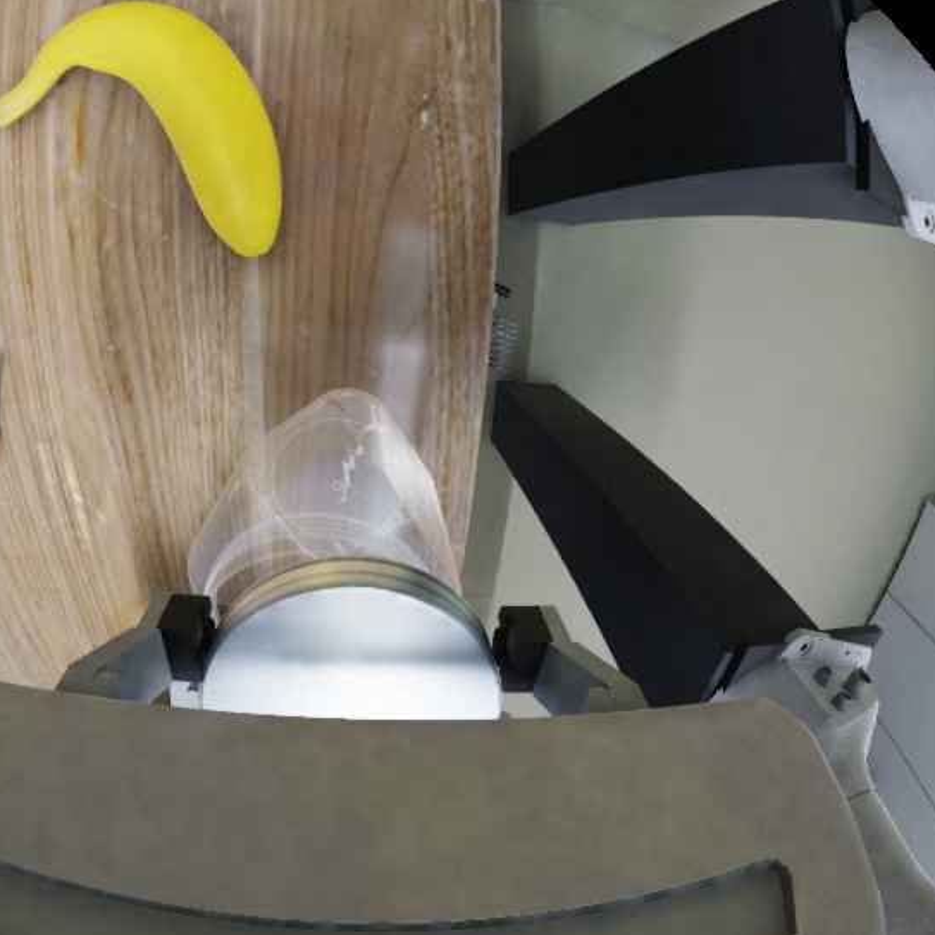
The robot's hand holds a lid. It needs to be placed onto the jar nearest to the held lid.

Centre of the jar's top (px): [315, 655]
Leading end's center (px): [350, 688]
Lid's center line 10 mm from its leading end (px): [350, 709]
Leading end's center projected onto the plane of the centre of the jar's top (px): [351, 657]
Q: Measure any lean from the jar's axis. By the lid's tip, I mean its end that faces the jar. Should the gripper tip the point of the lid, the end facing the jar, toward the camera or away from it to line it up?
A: Toward the camera
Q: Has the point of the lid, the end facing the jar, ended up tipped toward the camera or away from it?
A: Away from it
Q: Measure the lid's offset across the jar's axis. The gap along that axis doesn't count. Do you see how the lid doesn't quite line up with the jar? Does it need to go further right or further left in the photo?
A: It needs to go further left.
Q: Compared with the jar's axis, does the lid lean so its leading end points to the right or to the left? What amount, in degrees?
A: Left, 1°
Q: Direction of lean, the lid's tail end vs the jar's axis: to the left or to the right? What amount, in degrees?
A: Right, 1°
